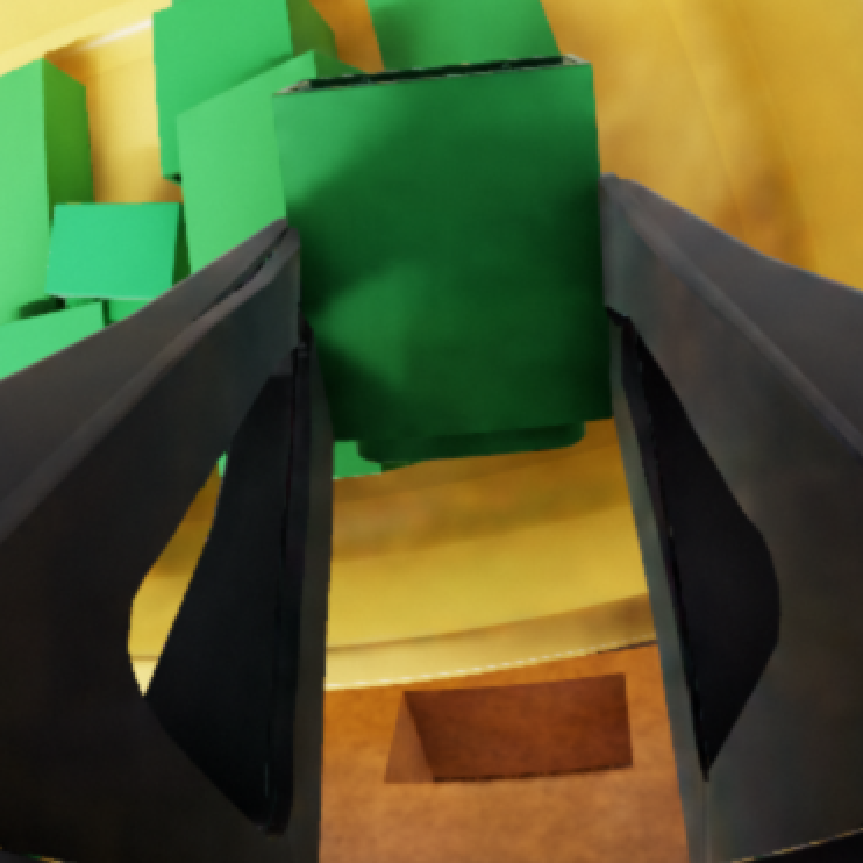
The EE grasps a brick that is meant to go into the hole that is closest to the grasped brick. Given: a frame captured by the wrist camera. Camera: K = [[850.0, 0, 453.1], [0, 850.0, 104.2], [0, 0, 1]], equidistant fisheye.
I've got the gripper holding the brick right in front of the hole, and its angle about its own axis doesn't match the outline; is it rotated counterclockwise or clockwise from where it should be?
It's rotated 4.7° counterclockwise from where it should be.
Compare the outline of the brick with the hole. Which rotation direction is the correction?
Clockwise
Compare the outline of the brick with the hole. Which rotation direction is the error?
Counterclockwise
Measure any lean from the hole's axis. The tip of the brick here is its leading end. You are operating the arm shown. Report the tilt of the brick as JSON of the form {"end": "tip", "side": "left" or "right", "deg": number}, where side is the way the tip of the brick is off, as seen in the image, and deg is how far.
{"end": "tip", "side": "left", "deg": 5.1}
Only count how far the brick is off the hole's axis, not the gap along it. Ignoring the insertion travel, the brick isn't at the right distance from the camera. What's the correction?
Move it farther from the camera.
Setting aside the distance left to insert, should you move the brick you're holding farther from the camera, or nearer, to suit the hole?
Farther
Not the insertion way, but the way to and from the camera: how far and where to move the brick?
3 mm farther from the camera
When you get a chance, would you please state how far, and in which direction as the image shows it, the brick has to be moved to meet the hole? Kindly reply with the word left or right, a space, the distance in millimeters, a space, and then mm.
left 4 mm
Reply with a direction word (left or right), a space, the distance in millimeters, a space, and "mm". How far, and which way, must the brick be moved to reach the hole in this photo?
left 4 mm
